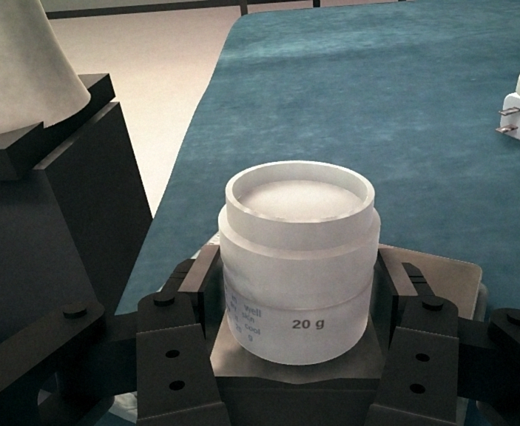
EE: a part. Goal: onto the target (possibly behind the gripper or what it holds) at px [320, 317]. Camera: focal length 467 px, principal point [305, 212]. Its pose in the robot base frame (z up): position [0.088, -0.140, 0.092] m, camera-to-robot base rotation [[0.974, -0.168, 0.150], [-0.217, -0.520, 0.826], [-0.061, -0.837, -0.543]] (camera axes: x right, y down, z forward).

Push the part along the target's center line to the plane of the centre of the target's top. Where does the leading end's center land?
[298, 329]

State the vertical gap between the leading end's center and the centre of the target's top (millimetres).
6.4 mm

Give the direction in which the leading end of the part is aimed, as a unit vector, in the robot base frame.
[-0.10, -0.08, -0.99]

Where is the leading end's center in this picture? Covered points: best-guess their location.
[297, 316]

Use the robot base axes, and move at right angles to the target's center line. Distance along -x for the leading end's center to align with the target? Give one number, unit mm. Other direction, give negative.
-8.9

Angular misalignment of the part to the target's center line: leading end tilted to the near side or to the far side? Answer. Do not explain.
near side

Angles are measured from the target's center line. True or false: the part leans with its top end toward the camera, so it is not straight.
False

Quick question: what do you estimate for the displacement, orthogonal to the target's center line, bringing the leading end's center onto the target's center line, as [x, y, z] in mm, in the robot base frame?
[8.9, 3.5, 0.0]

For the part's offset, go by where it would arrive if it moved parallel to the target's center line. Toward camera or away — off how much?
5.0 mm toward the camera.

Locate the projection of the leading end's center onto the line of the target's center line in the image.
[319, 304]

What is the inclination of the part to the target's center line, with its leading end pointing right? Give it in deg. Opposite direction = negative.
-5

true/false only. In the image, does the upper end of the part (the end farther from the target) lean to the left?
false

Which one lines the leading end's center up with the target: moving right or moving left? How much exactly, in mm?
right, 8.2 mm

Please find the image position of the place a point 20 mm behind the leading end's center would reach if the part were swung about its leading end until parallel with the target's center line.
[293, 272]

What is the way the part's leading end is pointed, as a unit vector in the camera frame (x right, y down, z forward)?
[-0.03, 0.89, 0.46]
